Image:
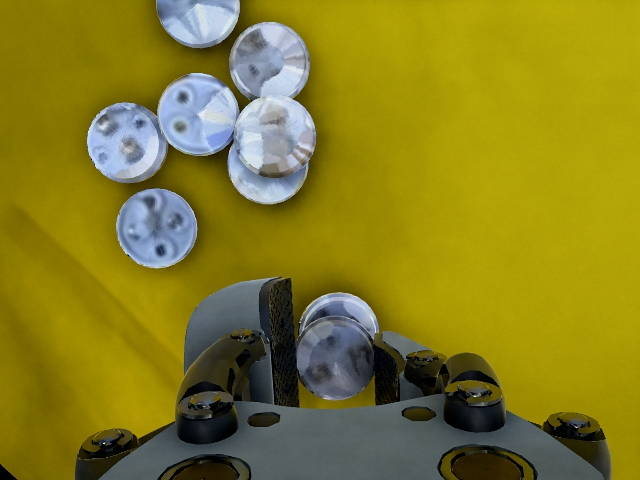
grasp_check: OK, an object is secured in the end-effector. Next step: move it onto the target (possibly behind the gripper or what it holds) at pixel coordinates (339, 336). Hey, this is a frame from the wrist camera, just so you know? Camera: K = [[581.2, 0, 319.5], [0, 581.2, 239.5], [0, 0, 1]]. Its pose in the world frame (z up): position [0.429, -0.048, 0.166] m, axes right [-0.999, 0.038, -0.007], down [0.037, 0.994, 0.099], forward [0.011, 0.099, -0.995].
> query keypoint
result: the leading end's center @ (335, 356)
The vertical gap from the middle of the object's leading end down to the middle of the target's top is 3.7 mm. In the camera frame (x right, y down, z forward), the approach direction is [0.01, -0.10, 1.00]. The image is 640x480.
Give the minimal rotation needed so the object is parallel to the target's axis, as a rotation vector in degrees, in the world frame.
[-3, 0, 0]

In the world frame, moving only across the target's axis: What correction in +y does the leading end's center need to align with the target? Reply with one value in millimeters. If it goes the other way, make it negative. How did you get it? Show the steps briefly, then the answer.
Move right ≈ 1.9 mm, along [-1.00, -0.04, 0.00]
Move away from the camera ≈ -5.3 mm, along [-0.04, 1.00, 0.00]
y: 1.9 × -0.04 + -5.3 × 1.0 = -5.4 mm
So: -5.4

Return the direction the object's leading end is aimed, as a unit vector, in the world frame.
[0.00, 0.06, -1.00]

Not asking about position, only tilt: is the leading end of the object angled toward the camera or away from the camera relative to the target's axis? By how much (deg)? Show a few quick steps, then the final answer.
If it were straight, the object would be seen about 17° from end-on
It's seen about 14° from end-on
Its back end leans 17 - 14 = 3° toward the camera, so its leading end points away from the camera
So: away, 3°

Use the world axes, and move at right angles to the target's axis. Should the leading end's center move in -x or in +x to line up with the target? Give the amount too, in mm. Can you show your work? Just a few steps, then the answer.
Move right ≈ 1.9 mm, along [-1.00, -0.04, 0.00]
Move away from the camera ≈ -5.3 mm, along [-0.04, 1.00, 0.00]
x: 1.9 × -1.0 + -5.3 × -0.04 = -1.7 mm
So: -x, 1.7 mm

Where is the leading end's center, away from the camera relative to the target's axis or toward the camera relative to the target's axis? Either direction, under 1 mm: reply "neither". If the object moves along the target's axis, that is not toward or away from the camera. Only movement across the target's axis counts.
away

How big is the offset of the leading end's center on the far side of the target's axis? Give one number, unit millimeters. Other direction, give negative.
+5.3

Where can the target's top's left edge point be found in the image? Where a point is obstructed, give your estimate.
(302, 339)

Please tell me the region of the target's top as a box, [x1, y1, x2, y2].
[302, 300, 375, 371]

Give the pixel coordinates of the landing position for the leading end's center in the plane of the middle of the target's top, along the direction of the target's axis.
(334, 352)

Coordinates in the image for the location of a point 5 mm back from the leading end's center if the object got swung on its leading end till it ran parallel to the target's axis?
(335, 361)
